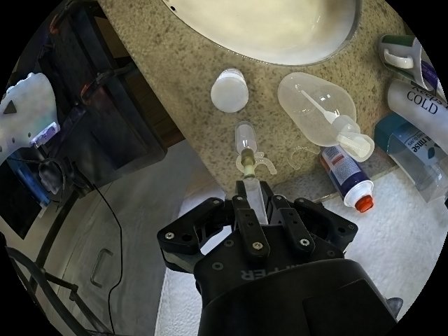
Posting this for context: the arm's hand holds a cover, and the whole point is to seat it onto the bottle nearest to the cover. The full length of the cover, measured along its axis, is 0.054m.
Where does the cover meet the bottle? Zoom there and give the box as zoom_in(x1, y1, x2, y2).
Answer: zoom_in(200, 140, 300, 240)
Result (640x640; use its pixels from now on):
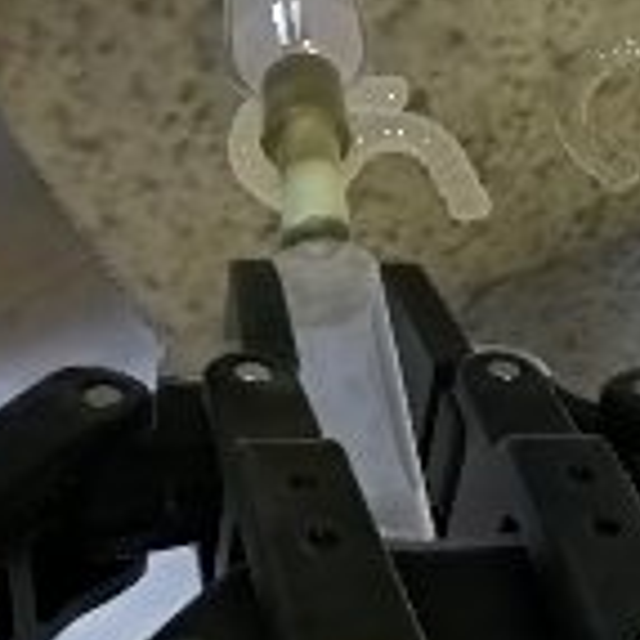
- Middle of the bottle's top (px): (317, 240)
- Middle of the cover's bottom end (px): (318, 285)
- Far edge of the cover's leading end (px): (322, 329)
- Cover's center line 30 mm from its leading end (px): (341, 425)
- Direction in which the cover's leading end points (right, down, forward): [0.00, -0.61, 0.79]
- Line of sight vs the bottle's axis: 42.9°
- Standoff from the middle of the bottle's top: 13.3 mm
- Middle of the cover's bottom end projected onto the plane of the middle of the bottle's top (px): (314, 232)
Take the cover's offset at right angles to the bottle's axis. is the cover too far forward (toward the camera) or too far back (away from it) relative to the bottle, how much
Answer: too far forward, 1.9 mm
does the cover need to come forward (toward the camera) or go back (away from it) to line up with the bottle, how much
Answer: back, 1.9 mm
